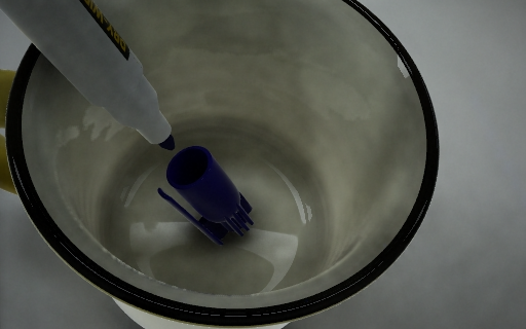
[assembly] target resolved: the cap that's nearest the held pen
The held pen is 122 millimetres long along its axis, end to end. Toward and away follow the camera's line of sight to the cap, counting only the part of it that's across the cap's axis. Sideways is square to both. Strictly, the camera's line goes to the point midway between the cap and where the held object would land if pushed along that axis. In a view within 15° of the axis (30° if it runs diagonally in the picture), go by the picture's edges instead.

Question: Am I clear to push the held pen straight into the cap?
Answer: No. Move the held pen 2 mm farther from the camera. Then slide it straight in.
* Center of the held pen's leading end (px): x=172, y=148
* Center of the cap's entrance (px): x=188, y=166
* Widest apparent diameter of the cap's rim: 43 px
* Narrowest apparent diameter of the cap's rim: 31 px
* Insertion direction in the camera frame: [0.34, 0.52, 0.78]
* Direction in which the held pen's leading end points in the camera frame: [0.33, 0.53, 0.78]
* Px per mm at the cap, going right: 3.3
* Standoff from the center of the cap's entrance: 12 mm
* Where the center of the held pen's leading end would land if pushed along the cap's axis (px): x=192, y=170
